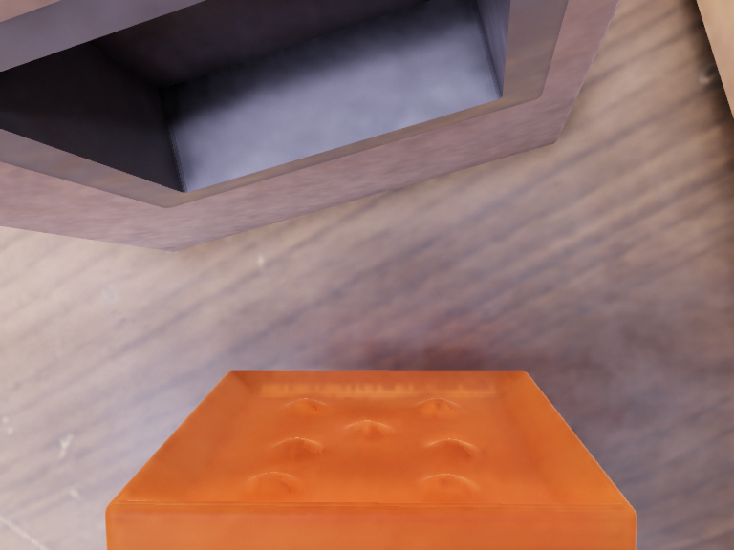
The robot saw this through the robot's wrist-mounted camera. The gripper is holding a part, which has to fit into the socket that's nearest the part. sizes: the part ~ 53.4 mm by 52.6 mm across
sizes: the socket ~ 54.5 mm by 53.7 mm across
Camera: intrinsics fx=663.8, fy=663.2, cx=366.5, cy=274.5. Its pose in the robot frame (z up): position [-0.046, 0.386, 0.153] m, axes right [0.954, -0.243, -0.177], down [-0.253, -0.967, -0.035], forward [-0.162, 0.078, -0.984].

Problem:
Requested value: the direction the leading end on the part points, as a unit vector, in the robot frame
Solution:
[0.26, 0.95, 0.15]
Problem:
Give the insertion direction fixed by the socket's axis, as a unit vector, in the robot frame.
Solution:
[0.00, 1.00, 0.00]
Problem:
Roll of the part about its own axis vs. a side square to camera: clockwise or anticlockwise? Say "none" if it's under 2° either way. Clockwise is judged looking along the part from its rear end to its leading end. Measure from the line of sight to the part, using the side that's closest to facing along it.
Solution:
none
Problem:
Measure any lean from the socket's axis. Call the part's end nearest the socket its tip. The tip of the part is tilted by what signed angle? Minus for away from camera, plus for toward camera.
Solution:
+12°
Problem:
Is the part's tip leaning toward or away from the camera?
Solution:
It's leaning toward the camera.
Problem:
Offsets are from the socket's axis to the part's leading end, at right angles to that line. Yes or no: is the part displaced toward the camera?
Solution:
No
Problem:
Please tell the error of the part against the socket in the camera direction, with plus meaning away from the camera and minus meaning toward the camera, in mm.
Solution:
+13.1 mm
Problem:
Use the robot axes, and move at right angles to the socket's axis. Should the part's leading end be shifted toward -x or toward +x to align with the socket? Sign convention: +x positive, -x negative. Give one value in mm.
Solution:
2.2
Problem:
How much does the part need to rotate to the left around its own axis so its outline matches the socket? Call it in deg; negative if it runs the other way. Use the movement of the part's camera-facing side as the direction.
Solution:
7
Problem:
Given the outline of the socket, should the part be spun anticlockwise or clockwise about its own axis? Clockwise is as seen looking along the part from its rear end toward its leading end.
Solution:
anticlockwise
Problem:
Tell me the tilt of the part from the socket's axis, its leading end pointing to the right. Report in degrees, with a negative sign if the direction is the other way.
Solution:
13
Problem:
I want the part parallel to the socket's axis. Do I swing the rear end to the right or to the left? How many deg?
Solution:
right, 13°
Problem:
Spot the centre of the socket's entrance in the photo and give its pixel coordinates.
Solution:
(289, 99)
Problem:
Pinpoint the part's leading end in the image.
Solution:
(373, 418)
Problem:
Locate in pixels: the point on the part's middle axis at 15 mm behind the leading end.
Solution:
(373, 521)
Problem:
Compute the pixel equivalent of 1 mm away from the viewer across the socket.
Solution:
2.9
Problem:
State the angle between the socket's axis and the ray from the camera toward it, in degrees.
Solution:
70°
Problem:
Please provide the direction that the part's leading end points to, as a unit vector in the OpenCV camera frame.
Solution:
[-0.01, -0.99, -0.12]
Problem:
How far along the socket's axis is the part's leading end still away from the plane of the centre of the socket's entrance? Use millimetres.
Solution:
41.9 mm
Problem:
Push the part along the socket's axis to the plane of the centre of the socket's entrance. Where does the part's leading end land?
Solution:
(301, 130)
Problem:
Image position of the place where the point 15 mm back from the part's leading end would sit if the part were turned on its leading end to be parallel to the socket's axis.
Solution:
(400, 527)
